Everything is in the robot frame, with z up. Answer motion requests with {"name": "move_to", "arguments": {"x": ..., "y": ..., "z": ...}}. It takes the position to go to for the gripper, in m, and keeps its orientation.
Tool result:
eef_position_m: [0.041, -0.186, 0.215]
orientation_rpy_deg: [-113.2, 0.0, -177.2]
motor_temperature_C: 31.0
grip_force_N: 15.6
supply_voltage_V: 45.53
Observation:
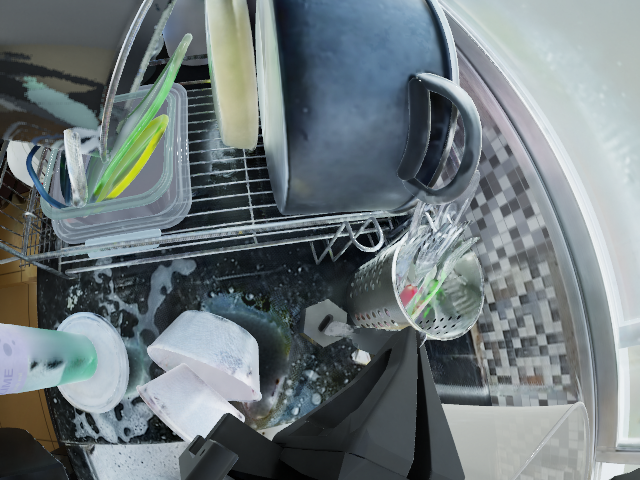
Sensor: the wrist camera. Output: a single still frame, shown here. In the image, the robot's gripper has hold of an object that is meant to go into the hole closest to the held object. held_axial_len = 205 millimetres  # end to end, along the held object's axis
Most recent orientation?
[-113.2, 0.0, -177.2]

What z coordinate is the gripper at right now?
0.215
